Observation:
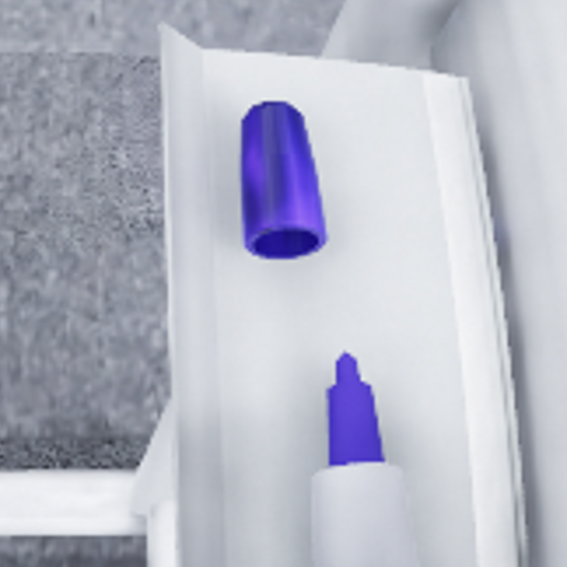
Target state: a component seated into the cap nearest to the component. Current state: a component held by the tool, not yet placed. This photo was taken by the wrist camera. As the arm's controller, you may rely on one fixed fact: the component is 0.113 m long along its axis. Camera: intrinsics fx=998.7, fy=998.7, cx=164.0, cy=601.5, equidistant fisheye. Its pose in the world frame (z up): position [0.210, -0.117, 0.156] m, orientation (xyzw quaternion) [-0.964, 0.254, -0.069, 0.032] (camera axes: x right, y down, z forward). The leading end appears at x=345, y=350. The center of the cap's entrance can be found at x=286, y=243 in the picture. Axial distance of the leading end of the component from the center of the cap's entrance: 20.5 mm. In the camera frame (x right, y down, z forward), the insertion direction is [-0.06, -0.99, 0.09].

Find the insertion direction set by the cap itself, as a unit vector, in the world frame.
[0.45, 0.89, 0.00]
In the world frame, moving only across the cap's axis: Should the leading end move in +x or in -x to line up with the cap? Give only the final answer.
-x
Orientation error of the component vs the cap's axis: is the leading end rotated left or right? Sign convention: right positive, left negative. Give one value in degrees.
0
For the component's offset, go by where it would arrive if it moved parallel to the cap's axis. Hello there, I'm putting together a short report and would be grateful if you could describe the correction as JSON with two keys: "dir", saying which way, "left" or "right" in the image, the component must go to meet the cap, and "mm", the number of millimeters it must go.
{"dir": "left", "mm": 8}
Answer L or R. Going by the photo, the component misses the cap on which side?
R
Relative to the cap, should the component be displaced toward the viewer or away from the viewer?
Toward the viewer
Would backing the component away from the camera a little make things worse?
Yes
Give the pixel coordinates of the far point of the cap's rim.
x=288, y=256
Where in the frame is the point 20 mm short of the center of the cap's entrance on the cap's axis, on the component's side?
x=296, y=346
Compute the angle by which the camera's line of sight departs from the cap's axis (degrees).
65
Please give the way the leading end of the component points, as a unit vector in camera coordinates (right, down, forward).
[-0.06, -0.99, 0.08]
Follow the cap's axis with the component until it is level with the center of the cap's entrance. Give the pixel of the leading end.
x=333, y=245
